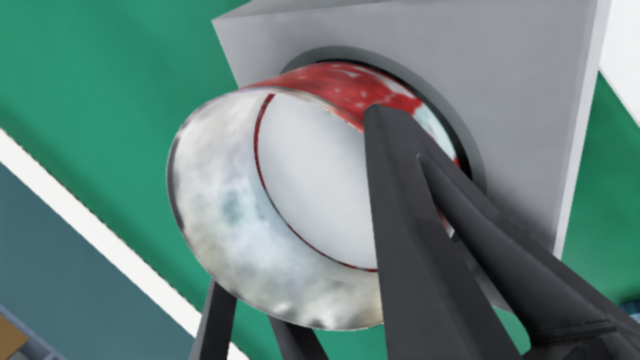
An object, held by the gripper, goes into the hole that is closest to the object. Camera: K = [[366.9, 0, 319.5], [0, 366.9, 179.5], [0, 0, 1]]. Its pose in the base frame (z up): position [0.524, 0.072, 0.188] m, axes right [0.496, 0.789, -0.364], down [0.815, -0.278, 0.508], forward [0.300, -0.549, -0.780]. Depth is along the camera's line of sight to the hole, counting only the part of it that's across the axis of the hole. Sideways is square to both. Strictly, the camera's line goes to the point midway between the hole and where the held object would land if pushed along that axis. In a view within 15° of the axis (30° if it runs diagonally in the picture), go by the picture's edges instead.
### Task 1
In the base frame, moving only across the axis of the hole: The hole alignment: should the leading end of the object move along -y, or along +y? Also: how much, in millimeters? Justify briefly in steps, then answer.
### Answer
Move right ≈ 1.1 mm, along [0.90, 0.41, 0.12]
Move farther from the camera ≈ 1.4 mm, along [0.43, -0.85, -0.31]
y: 1.1 × 0.41 + 1.4 × -0.85 = -0.7 mm
So: 0.7 mm -y
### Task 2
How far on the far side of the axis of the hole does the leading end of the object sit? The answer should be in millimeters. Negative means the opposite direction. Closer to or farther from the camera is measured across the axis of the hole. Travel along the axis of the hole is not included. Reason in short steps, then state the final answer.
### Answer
Leading end at [344, 177], hole at [362, 162]
Gap along the axis ≈ 12.3 mm
Pushed straight in, it lands at [361, 158]
Its miss has a component of 2.4 px closer to the camera
Scale that way ≈ 1.65 px/mm
Offset = 2.4 / 1.65 = 1.5 mm
So: -1.5
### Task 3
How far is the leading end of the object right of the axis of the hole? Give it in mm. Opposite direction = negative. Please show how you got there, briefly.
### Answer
Leading end at [344, 177], hole at [362, 162]
Gap along the axis ≈ 12.3 mm
Pushed straight in, it lands at [361, 158]
Its miss has a component of 2.7 px left
Scale that way ≈ 2.56 px/mm
Offset = 2.7 / 2.56 = 1.1 mm
So: -1.1
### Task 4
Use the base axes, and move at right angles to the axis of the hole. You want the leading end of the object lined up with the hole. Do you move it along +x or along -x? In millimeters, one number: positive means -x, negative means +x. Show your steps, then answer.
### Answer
Move right ≈ 1.1 mm, along [0.90, 0.41, 0.12]
Move farther from the camera ≈ 1.4 mm, along [0.43, -0.85, -0.31]
x: 1.1 × 0.9 + 1.4 × 0.43 = 1.6 mm
So: -1.6
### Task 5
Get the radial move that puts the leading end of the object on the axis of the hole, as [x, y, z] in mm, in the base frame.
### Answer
[1.6, -0.8, -0.3]
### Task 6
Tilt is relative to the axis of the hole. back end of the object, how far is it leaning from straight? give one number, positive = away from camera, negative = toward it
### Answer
-15°
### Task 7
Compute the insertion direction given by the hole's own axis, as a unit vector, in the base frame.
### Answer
[-0.03, 0.33, -0.94]
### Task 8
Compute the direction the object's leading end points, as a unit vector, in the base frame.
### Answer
[0.14, 0.12, -0.98]
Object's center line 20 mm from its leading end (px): [315, 202]
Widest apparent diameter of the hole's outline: 224 px
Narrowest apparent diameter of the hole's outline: 145 px
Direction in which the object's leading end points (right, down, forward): [0.52, -0.42, 0.74]
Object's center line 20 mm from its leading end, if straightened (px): [311, 211]
